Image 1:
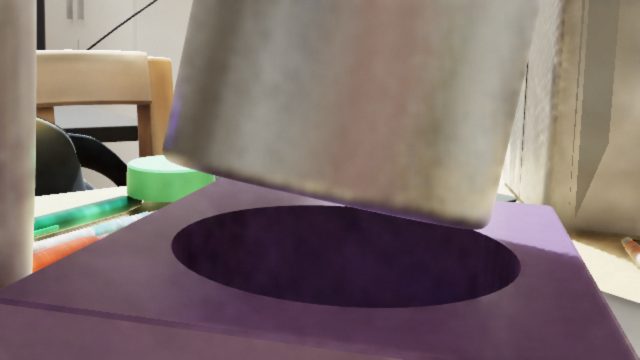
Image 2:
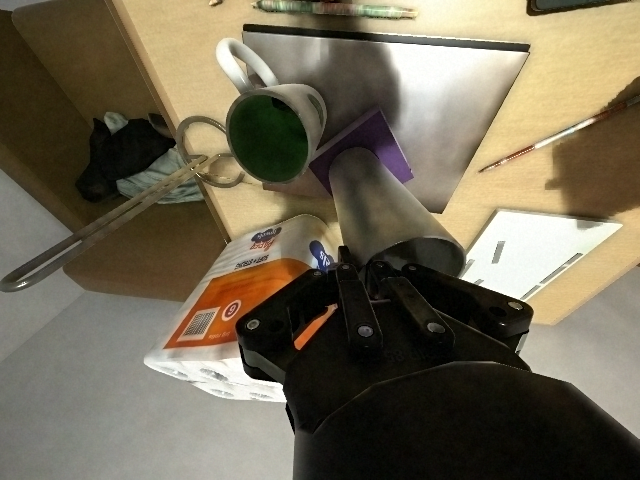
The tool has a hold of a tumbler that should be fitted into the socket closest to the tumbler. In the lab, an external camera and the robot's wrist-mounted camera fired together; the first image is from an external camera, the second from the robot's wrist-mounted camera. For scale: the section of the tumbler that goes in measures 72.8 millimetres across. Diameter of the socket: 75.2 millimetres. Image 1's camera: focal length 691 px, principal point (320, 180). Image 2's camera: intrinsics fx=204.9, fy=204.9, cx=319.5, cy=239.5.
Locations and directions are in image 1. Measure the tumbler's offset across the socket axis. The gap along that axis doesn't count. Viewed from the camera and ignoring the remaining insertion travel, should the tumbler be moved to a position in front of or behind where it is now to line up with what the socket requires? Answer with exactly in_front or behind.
in_front
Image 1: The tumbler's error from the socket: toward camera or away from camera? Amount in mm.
Away from camera, 1.6 mm.
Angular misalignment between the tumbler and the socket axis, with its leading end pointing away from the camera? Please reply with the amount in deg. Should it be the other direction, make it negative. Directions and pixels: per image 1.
-10.6
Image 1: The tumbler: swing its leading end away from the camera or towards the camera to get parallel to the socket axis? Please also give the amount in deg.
Away, 10.6 degrees
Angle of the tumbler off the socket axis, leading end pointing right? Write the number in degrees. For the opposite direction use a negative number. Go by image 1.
-9.1
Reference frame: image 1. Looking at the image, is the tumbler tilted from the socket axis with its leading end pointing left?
Yes
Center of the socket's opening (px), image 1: (344, 244)
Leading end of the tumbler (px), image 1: (323, 195)
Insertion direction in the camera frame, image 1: [-0.05, 0.98, 0.19]
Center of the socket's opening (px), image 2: (355, 173)
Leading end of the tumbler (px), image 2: (353, 173)
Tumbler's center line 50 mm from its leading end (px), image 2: (361, 189)
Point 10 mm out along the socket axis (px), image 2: (355, 176)
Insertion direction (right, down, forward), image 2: [0.16, -0.66, 0.74]
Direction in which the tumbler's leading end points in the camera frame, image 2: [-0.08, -0.64, 0.76]
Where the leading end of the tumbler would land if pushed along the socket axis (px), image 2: (354, 170)
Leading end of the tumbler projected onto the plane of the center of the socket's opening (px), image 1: (321, 241)
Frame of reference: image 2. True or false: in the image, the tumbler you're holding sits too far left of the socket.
True
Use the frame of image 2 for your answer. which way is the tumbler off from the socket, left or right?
left
